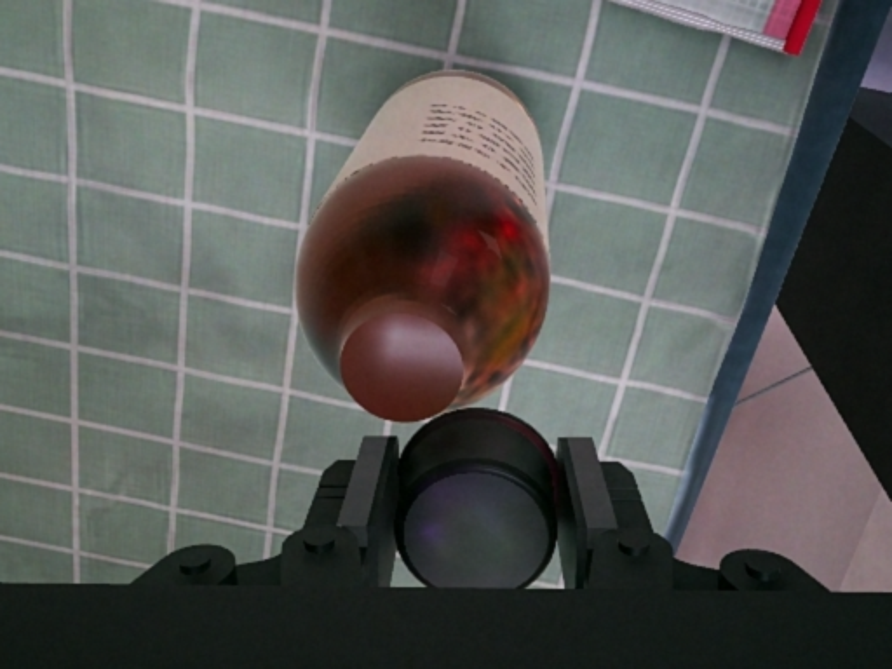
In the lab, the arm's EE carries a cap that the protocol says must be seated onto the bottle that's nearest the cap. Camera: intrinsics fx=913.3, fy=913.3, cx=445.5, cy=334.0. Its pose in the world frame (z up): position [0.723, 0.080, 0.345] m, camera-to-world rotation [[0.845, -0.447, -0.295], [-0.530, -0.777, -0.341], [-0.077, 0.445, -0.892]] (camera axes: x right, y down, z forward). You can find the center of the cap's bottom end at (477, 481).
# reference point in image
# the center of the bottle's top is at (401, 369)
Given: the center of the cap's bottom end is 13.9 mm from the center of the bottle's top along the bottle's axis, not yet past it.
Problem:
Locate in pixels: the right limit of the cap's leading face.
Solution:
(558, 494)
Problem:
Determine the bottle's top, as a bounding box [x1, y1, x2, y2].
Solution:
[339, 313, 463, 422]
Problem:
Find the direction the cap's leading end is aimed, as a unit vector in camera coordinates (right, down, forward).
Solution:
[0.06, -0.33, 0.94]
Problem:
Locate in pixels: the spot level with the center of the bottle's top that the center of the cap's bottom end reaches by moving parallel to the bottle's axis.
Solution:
(480, 444)
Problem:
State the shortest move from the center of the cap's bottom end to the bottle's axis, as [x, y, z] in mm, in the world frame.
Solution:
[-4.9, 24.2, 0.0]
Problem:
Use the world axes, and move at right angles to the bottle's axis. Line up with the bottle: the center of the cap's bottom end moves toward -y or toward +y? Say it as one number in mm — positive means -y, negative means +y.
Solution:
-24.2
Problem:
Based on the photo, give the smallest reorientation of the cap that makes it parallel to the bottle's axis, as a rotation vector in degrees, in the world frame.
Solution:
[6, -5, 0]
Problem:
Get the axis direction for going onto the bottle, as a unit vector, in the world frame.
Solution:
[0.00, 0.00, -1.00]
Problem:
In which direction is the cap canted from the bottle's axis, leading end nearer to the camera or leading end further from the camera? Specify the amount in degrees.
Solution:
7° further
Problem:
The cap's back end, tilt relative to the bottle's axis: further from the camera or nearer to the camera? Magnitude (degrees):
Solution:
7° nearer
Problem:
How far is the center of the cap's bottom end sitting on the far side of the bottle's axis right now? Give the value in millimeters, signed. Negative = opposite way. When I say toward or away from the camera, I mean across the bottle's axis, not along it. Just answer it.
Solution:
15.4
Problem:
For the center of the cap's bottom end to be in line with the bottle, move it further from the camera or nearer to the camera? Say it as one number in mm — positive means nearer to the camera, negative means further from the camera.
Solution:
15.4
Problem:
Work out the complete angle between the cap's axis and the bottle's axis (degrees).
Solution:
7
